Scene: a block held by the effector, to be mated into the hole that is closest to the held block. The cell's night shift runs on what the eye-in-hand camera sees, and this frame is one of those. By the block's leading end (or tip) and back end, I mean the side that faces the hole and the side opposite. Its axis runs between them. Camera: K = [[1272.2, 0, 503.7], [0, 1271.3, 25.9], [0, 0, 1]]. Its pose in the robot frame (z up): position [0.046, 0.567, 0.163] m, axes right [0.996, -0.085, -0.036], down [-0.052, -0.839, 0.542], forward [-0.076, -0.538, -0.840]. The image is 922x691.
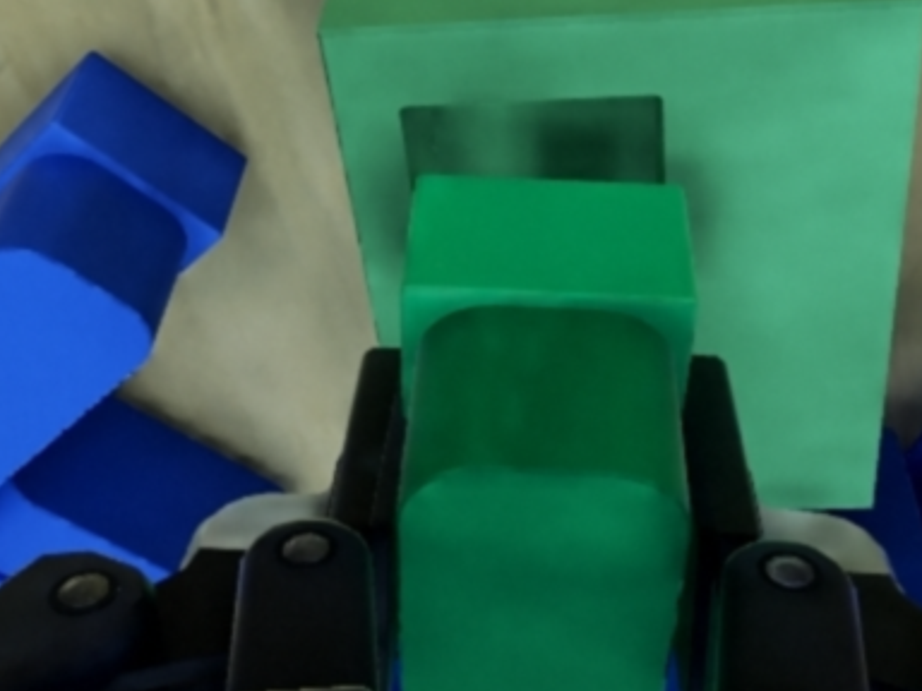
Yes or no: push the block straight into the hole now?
No. Roll the block 6 degrees anticlockwise, as seen from its back end. Shift the block 1 mm to the right and 2 mm further from the camera. Then push it straight in.
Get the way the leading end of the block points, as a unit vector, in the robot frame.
[0.00, 0.00, -1.00]
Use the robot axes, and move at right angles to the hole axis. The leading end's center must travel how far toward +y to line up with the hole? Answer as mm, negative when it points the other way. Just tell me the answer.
-2
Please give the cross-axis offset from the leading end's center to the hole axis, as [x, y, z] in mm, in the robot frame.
[0.8, -1.8, 0.0]
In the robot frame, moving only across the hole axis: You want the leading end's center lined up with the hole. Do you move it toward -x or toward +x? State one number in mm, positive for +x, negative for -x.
1
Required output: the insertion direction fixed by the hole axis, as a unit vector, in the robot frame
[0.00, 0.00, -1.00]
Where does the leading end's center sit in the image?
(538,367)
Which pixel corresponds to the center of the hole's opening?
(546,288)
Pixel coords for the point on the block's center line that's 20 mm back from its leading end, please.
(536,499)
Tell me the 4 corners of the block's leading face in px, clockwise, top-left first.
(415,172), (684,184), (638,526), (419,516)
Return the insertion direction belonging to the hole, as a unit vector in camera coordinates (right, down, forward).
[0.04, -0.54, 0.84]
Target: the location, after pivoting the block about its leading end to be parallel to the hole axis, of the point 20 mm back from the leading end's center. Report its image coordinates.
(536,500)
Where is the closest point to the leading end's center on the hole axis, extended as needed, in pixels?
(545,377)
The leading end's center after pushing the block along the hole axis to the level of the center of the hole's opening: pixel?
(540,279)
